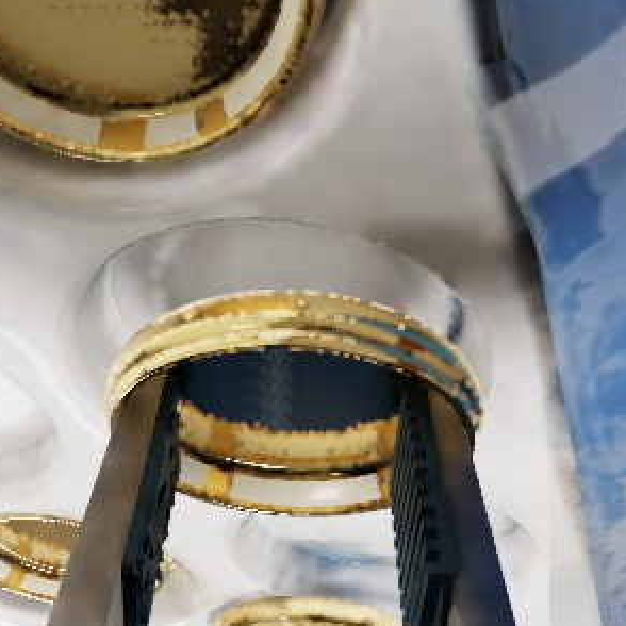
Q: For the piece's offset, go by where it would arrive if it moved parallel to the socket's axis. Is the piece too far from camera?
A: No
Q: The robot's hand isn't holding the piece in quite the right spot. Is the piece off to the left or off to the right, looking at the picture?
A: It's off to the right.
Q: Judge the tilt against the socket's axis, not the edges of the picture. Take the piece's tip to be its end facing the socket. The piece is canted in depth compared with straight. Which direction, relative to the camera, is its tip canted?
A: Toward the camera
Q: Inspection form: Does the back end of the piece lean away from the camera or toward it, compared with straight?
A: The back end leans 4° away from the camera.
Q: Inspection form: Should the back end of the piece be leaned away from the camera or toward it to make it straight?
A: The back end should be leaned 4° toward the camera.
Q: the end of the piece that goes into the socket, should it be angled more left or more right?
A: right
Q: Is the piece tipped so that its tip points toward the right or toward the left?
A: Its tip points toward the left.
